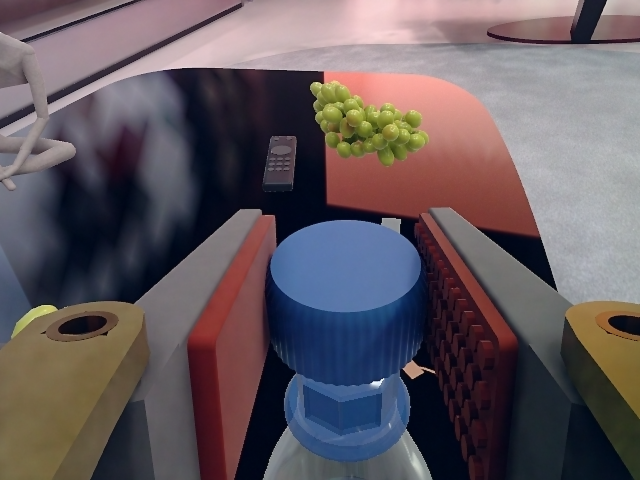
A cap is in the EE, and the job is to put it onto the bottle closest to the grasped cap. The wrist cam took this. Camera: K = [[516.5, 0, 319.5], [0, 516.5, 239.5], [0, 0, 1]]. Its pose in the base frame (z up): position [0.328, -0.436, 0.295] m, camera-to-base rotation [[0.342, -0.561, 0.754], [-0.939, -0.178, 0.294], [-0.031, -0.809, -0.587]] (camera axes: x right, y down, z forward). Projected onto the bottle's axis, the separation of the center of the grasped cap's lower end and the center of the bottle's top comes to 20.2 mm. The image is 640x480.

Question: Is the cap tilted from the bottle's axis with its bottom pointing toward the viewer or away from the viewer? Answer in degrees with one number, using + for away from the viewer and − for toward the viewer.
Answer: -1

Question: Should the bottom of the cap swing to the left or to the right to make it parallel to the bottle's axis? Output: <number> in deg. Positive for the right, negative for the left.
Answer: 0

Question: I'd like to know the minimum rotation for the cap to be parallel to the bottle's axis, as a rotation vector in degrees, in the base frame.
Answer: [1, -1, 0]

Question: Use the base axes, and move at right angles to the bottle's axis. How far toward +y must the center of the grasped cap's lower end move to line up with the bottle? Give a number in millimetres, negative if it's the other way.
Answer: 3

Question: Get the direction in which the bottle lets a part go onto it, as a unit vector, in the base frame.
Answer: [0.00, 0.00, -1.00]

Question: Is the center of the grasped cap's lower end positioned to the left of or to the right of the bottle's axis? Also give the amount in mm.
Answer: 0 mm

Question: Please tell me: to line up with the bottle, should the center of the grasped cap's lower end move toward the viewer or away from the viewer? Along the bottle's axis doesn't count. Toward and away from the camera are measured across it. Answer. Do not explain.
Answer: Away

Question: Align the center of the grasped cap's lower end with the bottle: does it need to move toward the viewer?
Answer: No
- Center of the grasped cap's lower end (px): [345, 324]
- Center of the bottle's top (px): [346, 357]
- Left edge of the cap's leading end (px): [269, 324]
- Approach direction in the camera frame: [0.03, 0.81, 0.59]
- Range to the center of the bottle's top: 12.5 cm
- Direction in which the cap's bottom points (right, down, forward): [0.04, 0.82, 0.58]
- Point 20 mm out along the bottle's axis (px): [346, 294]
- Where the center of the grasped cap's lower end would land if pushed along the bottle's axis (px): [346, 389]
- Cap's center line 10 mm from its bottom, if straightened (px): [345, 286]
